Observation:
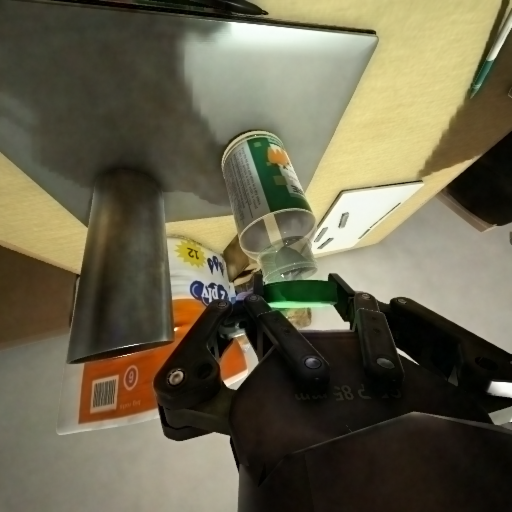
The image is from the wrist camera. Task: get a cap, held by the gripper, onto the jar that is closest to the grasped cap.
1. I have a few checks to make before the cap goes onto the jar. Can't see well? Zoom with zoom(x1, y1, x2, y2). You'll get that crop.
zoom(240, 190, 360, 310)
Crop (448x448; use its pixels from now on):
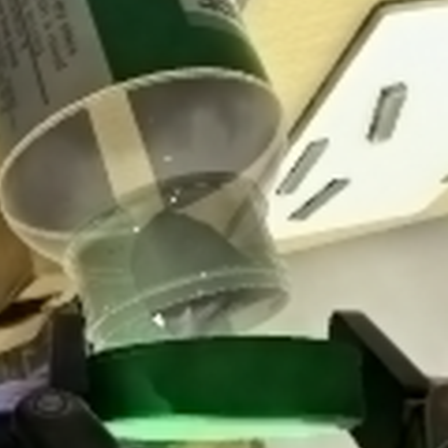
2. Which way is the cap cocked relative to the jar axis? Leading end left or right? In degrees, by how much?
14.0 degrees right
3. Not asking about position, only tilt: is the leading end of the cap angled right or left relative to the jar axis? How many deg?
14.0 degrees right
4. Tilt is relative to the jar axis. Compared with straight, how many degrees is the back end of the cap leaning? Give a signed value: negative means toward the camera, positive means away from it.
+1.8°
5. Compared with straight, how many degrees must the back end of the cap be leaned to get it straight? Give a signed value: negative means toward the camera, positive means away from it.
-1.8°
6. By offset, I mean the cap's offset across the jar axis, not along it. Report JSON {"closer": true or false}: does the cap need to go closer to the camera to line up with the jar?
{"closer": false}
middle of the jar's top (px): (193, 327)
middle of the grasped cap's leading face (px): (213, 363)
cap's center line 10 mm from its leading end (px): (217, 411)
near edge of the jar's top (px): (183, 299)
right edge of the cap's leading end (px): (359, 356)
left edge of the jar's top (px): (96, 357)
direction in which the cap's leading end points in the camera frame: [-0.01, -0.95, 0.32]
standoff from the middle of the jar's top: 14.7 mm
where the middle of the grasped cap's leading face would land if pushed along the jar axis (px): (192, 301)
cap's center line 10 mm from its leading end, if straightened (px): (228, 409)
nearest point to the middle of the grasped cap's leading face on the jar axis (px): (212, 383)
